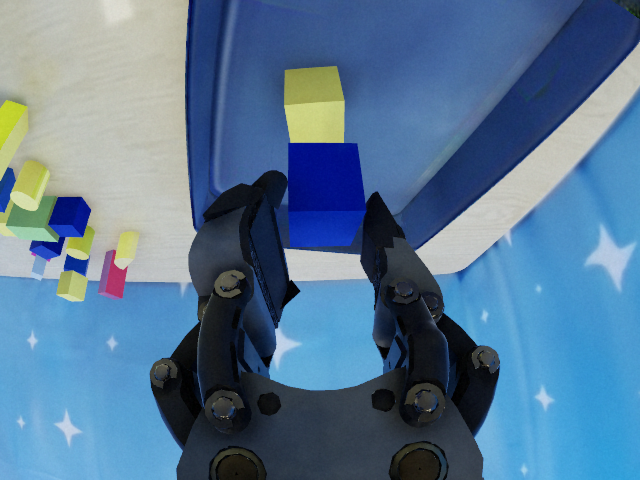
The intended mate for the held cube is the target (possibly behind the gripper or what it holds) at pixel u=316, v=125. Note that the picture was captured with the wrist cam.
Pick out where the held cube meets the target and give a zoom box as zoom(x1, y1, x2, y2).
zoom(230, 50, 420, 240)
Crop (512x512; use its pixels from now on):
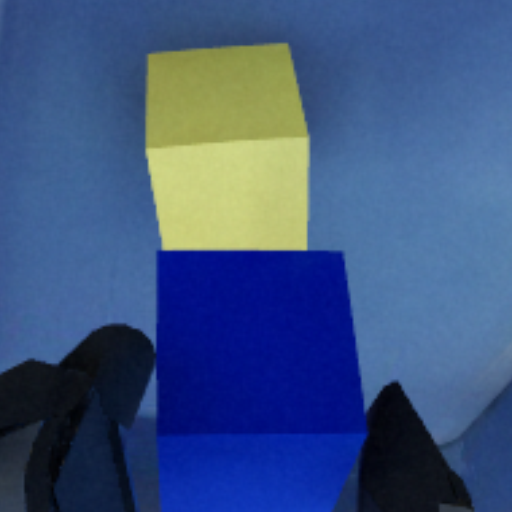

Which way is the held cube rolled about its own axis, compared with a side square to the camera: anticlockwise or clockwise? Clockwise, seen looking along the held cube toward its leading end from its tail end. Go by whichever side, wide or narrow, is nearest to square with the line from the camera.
clockwise

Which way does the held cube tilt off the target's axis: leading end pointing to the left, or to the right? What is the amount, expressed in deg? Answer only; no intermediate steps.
0.9° right

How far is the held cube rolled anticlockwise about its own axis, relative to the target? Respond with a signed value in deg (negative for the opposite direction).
-6.3

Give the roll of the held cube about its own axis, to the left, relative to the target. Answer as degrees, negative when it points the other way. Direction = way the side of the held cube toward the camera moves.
-6.3

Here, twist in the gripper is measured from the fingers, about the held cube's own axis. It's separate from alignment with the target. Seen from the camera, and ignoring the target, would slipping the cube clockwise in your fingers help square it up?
No

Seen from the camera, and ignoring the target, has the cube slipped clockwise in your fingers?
Yes

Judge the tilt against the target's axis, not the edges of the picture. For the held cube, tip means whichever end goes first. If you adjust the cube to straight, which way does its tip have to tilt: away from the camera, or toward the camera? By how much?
Away from the camera, 5.9 degrees

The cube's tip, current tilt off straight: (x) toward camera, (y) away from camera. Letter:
x
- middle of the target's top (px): [232, 203]
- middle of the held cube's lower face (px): [242, 317]
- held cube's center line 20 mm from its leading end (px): [248, 427]
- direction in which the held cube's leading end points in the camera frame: [-0.05, -0.93, 0.36]
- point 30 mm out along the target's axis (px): [242, 328]
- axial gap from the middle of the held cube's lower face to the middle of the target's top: 26.3 mm
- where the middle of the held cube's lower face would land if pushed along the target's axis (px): [233, 209]
